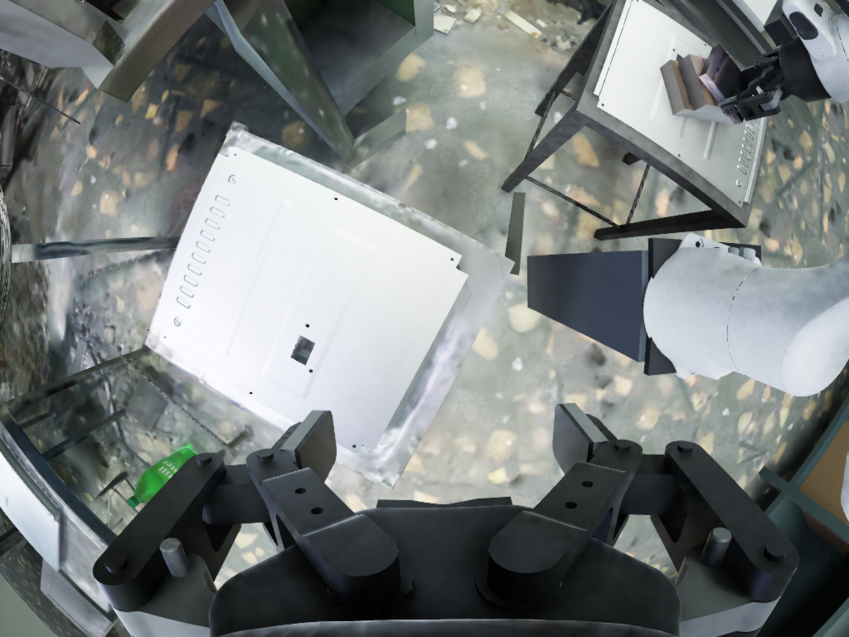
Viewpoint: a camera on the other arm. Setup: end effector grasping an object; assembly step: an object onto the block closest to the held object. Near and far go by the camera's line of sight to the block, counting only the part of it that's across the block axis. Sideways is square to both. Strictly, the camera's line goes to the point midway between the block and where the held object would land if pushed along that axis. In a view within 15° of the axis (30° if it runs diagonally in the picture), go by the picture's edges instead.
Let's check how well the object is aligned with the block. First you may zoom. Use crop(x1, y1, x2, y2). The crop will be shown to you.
crop(670, 40, 770, 140)
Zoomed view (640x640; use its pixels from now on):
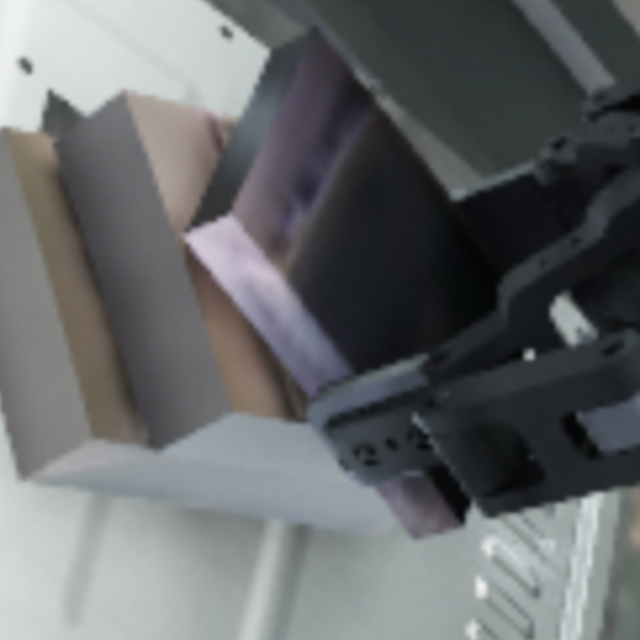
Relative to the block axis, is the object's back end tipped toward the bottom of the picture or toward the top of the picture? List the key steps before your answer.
Leading end at (347, 289)
10 mm back along its center line: (377, 276)
If it were straight, that would be at (374, 273)
The difference has a component of 3.9 px toward the bottom of the picture
At about 4.83 px/mm, that's 3.9 / 4.83 = 0.8 mm
Its back end leans asin(0.8 / 10) = 5° that way, so its leading end points toward the top of the picture
Answer: down
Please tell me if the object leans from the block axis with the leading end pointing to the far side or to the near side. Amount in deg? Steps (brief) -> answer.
If it were straight, the object would be seen about 50° from end-on
It's seen about 52° from end-on
Its back end leans 52 - 50 = 2° to the far side, so its leading end points to the near side
Answer: near side, 2°
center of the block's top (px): (322, 277)
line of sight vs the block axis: 50°
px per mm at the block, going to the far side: 2.6
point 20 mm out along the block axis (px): (377, 245)
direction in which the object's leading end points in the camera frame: [-0.05, -0.19, 0.98]
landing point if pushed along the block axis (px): (336, 295)
